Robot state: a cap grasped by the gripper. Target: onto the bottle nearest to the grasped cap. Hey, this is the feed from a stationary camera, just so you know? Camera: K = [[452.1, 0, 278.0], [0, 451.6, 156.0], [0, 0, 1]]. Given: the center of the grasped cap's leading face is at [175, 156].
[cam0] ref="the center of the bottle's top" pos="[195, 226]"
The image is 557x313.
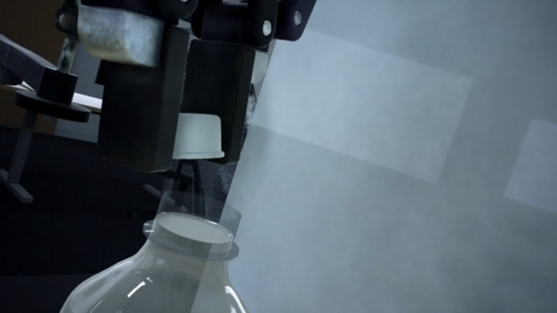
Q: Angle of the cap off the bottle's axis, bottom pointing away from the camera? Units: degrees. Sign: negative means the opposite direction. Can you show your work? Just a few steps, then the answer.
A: If it were straight, the cap would be seen about 82° from end-on
It's seen about 87° from end-on
Its back end leans 87 - 82 = 5° away from the camera, so its bottom points towards the camera
Answer: -5

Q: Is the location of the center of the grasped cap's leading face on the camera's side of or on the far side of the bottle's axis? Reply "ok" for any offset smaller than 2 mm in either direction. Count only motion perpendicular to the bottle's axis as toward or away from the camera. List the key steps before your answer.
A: Bottom at [175, 156], bottle at [195, 226]
Gap along the axis ≈ 20.0 mm
Pushed straight on, it lands at [156, 219]
Its miss has a component of 3.2 px towards the camera
Scale that way ≈ 0.93 px/mm
Offset = 3.2 / 0.93 = 3.4 mm
Answer: camera's side

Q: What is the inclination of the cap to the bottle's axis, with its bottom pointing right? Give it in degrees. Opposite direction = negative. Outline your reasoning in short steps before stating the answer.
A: Bottom at [175, 156]
10 mm back along its center line: [175, 122]
If it were straight, that would be at [185, 124]
The difference has a component of 9.8 px left
At about 3.47 px/mm, that's 9.8 / 3.47 = 2.8 mm
Its back end leans asin(2.8 / 10) = 16° that way, so its bottom points right
Answer: 16

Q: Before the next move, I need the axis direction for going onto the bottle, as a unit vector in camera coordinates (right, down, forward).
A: [-0.31, 0.95, 0.08]

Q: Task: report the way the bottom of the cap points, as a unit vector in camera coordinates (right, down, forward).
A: [-0.01, 1.00, 0.05]
